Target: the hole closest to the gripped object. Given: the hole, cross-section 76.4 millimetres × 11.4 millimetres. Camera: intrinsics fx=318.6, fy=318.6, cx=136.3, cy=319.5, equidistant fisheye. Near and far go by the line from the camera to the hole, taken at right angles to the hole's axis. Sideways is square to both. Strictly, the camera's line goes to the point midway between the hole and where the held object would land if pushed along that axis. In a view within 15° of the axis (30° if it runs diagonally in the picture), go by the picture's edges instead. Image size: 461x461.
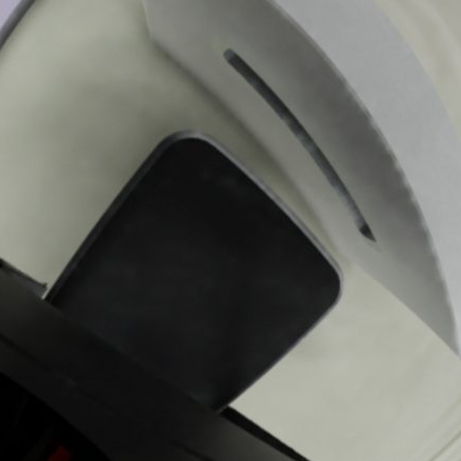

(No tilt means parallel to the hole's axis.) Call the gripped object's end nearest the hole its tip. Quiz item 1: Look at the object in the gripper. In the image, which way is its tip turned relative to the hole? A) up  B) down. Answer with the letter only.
A

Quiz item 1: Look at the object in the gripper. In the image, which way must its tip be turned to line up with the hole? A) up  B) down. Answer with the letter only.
B

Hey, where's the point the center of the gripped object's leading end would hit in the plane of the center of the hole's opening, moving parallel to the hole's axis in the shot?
(328, 163)

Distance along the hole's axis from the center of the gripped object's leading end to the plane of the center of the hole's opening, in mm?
19.6 mm

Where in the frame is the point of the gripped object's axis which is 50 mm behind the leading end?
(175, 320)

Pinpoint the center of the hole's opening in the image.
(311, 147)

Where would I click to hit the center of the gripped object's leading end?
(283, 202)

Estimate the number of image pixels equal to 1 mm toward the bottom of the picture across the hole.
3.3

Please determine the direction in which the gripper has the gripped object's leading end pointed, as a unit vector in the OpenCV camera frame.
[0.61, -0.69, -0.40]

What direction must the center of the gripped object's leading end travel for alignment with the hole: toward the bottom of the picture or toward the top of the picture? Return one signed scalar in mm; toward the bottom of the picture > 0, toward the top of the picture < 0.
-7.0
